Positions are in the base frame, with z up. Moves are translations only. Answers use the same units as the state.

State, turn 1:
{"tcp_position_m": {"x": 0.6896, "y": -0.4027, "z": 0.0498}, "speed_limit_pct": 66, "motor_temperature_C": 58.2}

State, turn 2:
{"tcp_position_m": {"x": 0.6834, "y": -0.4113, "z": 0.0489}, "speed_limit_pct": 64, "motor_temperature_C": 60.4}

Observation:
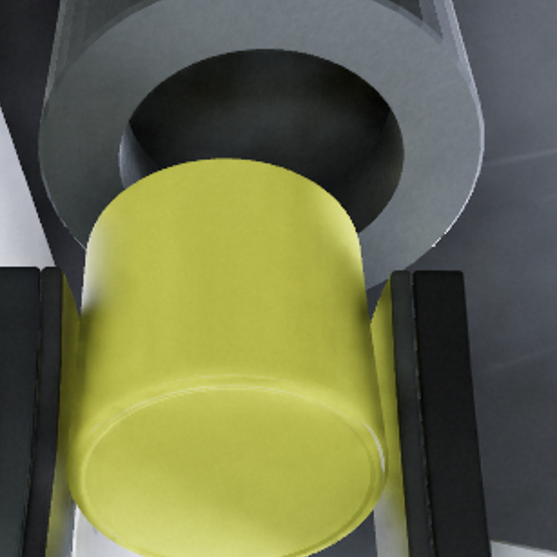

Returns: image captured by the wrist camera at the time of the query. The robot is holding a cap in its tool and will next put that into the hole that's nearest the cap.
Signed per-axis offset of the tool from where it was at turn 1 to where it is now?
{"x": -0.0062, "y": -0.0086, "z": -0.0009}
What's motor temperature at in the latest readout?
60.4 C
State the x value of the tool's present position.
0.6834
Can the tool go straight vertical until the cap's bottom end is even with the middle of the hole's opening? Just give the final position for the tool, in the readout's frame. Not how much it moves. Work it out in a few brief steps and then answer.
Now at {"x": 0.6834, "y": -0.4113, "z": 0.0489}
Move by {"x": 0.0000, "y": 0.0000, "z": -0.0068}
x: 0.6834 + 0.0000 = 0.6834
y: -0.4113 + 0.0000 = -0.4113
z: 0.0489 - 0.0068 = 0.0421
Answer: {"x": 0.6834, "y": -0.4113, "z": 0.0421}
